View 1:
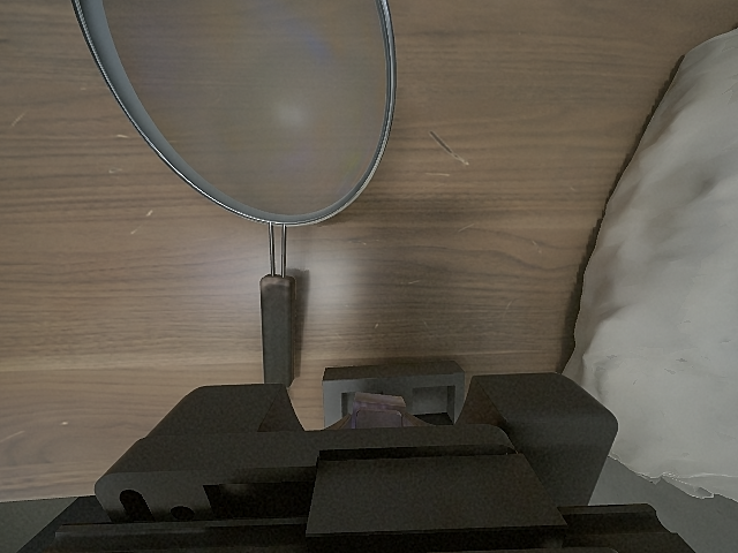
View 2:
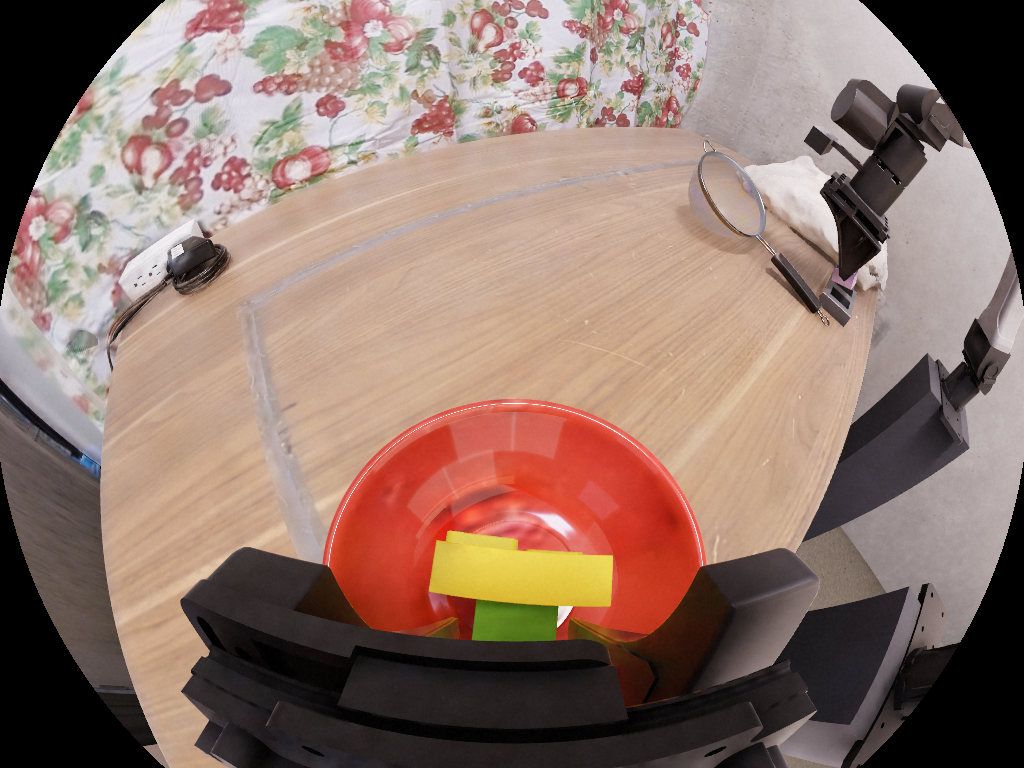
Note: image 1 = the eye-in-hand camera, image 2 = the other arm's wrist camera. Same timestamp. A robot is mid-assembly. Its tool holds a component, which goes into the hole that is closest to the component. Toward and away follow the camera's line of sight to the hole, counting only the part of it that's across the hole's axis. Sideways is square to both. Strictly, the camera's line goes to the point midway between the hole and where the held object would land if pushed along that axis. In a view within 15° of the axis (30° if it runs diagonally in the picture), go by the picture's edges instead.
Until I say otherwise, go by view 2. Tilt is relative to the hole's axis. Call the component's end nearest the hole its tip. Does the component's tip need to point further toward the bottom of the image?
No

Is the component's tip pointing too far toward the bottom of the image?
Yes

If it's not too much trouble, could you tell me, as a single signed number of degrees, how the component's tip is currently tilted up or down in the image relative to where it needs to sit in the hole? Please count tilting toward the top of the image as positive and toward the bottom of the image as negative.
-19°

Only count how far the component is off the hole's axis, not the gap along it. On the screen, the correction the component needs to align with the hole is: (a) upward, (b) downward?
(b) downward

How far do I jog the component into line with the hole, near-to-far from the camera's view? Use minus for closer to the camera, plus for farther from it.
-7.2 mm

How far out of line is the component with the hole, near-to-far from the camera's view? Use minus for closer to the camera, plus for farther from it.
+7.2 mm

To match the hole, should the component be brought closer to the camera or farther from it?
Closer

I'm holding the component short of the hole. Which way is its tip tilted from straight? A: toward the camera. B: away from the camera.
B

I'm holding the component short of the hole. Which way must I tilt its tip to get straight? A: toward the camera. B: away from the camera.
A

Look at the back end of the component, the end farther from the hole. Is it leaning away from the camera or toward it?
Toward it

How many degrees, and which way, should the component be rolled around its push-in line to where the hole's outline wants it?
7° counterclockwise.

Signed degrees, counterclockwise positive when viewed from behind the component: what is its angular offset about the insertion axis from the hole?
-7
